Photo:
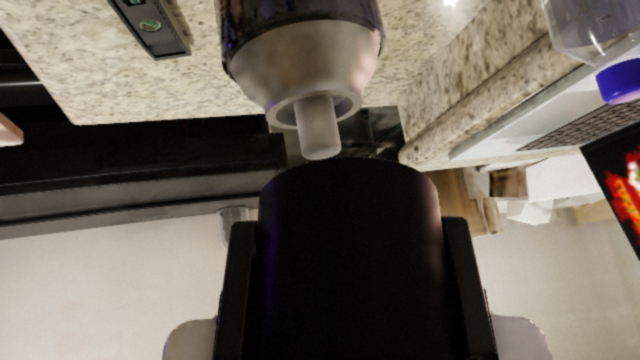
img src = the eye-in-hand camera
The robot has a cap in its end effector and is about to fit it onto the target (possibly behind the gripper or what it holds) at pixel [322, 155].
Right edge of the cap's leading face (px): (437, 198)
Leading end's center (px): (347, 203)
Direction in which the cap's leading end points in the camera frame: [0.00, -0.86, 0.50]
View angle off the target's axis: 74°
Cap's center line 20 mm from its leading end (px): (350, 269)
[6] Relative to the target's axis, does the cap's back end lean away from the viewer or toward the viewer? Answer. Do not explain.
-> Toward
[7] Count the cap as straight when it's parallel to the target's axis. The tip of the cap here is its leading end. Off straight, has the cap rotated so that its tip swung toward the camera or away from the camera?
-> Away from the camera
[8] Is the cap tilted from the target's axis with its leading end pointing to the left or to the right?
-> Right
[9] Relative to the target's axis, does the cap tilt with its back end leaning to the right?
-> No
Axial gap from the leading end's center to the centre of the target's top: 16 mm
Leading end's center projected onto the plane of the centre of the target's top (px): (338, 152)
